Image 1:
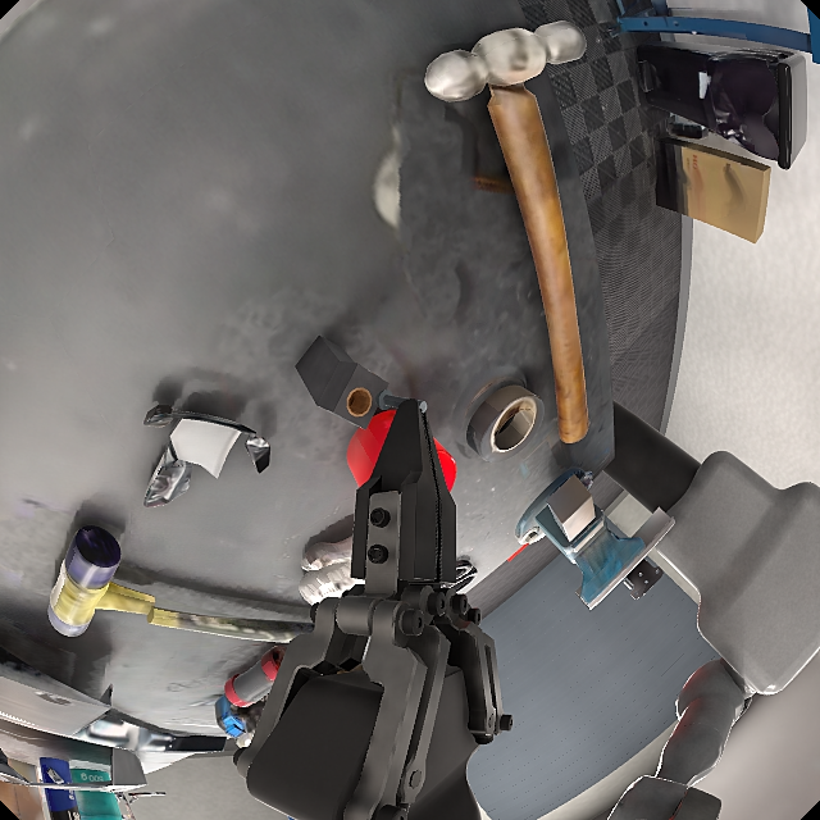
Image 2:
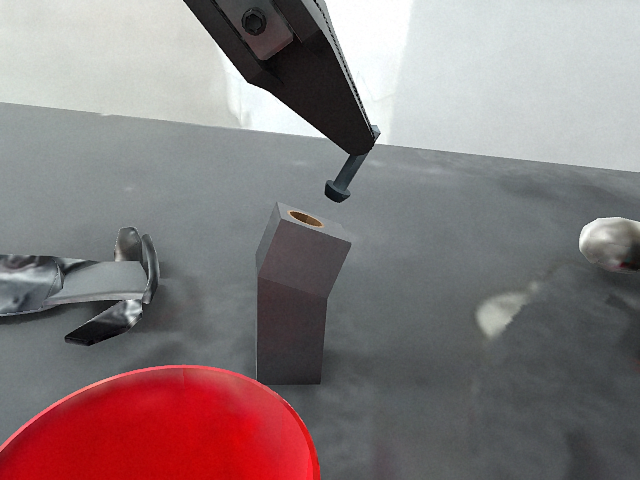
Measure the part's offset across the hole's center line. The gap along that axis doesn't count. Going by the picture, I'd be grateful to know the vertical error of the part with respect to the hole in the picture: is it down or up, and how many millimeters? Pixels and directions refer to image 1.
Up, 3.4 mm

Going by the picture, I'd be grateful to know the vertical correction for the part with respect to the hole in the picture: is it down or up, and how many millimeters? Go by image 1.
Down, 3.4 mm

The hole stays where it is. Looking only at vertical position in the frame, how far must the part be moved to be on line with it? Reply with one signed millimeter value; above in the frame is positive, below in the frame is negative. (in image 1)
-3.4 mm

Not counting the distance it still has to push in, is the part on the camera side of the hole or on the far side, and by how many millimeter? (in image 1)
On the far side, 3.2 mm.

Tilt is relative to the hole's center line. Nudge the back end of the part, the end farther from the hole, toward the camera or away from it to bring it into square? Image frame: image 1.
Toward the camera

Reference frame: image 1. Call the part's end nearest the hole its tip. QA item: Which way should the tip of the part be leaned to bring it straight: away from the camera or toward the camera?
The tip should be leaned 11° away from the camera.
